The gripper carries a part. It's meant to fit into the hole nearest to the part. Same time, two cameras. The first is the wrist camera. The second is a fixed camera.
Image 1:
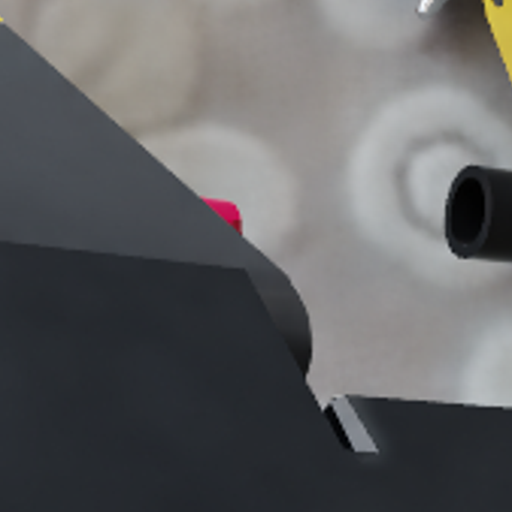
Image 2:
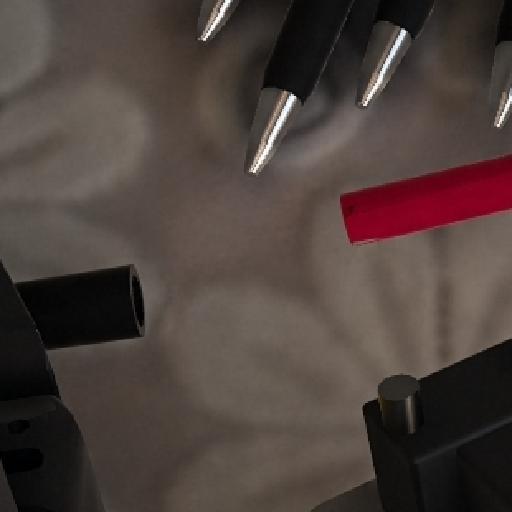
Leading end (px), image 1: x=223, y=237
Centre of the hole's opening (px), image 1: x=467, y=211
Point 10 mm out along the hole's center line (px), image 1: x=388, y=201
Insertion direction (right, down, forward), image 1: [0.92, 0.19, 0.36]
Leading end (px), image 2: x=347, y=220
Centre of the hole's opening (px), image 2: x=138, y=301
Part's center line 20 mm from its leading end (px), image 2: x=487, y=187
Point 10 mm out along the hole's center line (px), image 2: x=209, y=290
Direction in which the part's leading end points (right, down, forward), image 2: [-0.97, 0.22, 0.12]
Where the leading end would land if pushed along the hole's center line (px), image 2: x=131, y=253
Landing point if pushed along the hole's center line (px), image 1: x=477, y=266
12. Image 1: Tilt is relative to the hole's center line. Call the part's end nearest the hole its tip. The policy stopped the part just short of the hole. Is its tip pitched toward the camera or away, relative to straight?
Its tip is pitched away from the camera.
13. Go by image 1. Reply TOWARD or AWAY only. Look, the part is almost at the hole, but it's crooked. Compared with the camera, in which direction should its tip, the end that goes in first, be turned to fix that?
TOWARD
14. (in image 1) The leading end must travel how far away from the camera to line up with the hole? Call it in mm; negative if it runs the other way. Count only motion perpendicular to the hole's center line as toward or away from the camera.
+3
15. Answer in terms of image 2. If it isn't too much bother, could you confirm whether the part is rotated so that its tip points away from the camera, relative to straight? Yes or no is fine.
Yes
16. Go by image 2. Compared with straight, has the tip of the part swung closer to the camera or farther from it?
farther
